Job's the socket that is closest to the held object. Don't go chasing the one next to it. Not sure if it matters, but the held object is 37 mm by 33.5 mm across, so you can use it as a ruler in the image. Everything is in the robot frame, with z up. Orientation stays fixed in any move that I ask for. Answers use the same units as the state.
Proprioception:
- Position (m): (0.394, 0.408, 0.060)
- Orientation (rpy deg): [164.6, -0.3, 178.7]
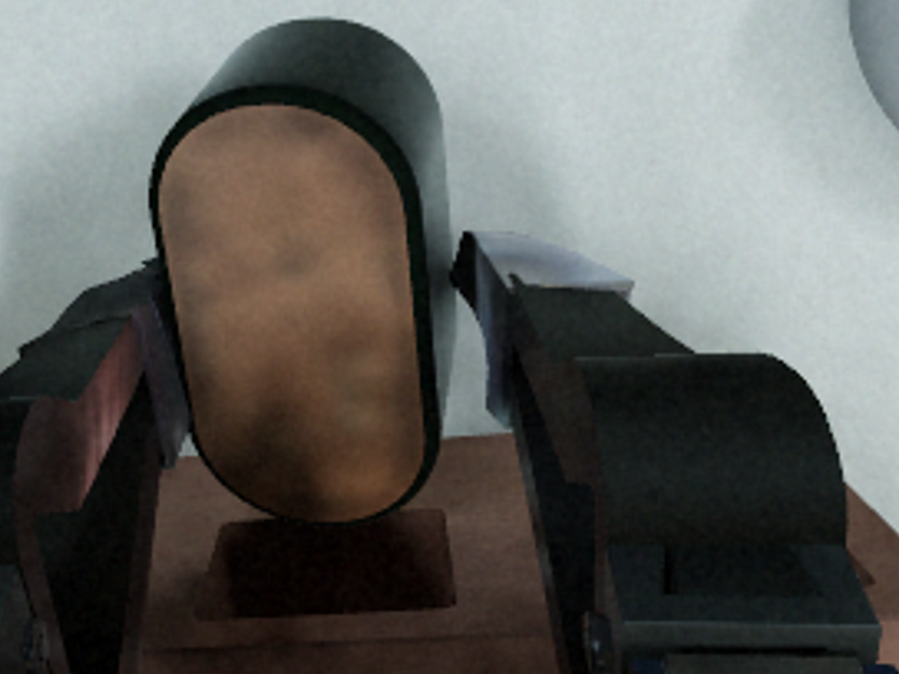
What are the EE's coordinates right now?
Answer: (0.394, 0.408, 0.060)
